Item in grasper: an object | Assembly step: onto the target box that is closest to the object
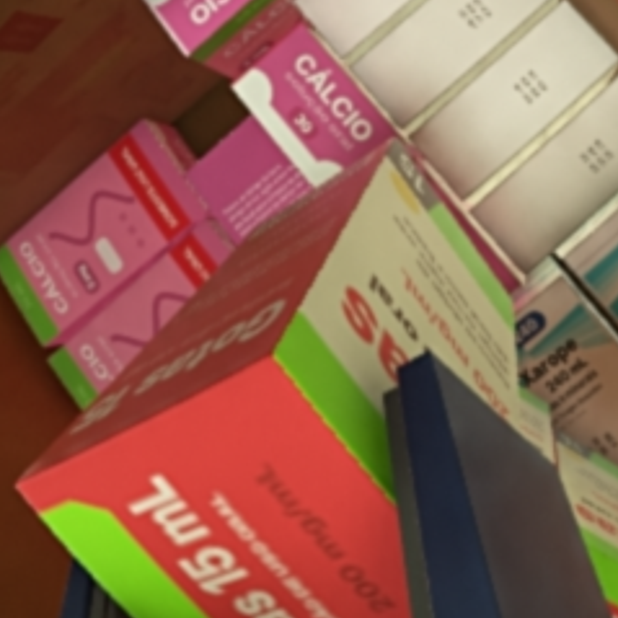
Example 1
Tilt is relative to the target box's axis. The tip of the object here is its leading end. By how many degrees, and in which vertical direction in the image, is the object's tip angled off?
17.1° up
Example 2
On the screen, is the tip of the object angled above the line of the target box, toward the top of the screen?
Yes
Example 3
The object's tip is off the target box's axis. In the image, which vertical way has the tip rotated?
Up
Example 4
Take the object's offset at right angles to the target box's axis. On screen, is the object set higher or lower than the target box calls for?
higher
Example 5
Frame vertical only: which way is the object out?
Toward the top
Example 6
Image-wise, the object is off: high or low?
High
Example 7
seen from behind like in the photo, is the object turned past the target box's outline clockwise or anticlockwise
clockwise
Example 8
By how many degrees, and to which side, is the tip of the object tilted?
2.5° to the left
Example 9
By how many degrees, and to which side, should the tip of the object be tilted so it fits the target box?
2.5° to the right
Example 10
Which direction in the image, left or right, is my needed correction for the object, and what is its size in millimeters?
Left, 4.8 mm
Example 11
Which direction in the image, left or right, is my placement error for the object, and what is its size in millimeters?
Right, 4.8 mm
